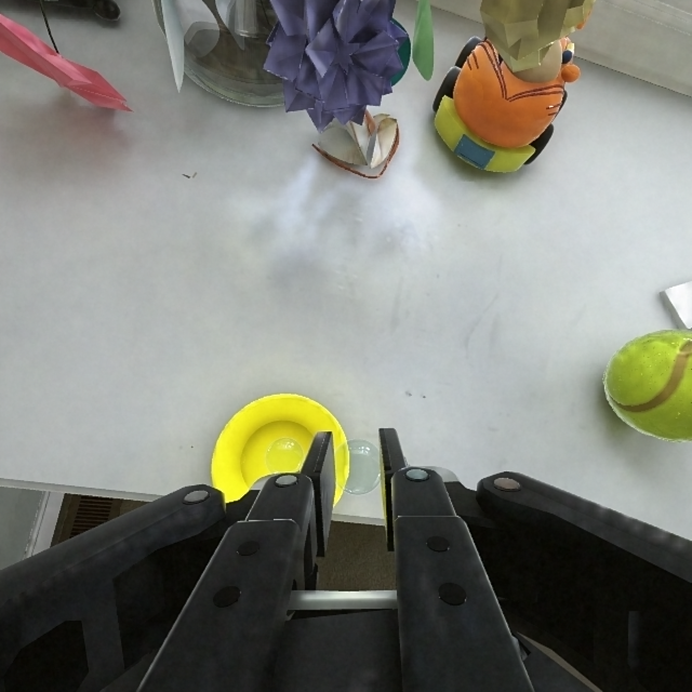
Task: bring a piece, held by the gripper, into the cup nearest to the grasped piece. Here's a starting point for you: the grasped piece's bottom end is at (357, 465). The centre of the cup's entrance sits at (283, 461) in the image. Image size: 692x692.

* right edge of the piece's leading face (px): (384, 466)
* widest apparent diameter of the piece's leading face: 56 px
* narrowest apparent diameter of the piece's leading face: 53 px
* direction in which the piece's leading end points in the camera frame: [0.06, 0.16, 0.99]
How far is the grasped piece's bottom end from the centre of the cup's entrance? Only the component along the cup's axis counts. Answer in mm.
Can't tell exactly when looking along the axis: probably 20 to 37 mm. A side view would help.
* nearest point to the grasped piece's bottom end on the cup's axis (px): (286, 464)
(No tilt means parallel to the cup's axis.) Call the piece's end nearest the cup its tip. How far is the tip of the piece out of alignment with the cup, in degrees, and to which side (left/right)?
15.0 degrees, right
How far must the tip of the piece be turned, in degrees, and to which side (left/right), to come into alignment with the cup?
15.0 degrees, left
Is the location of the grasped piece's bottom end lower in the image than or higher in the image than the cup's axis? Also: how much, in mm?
0 mm
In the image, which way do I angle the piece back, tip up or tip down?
Tip down
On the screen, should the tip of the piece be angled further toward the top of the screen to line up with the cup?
No
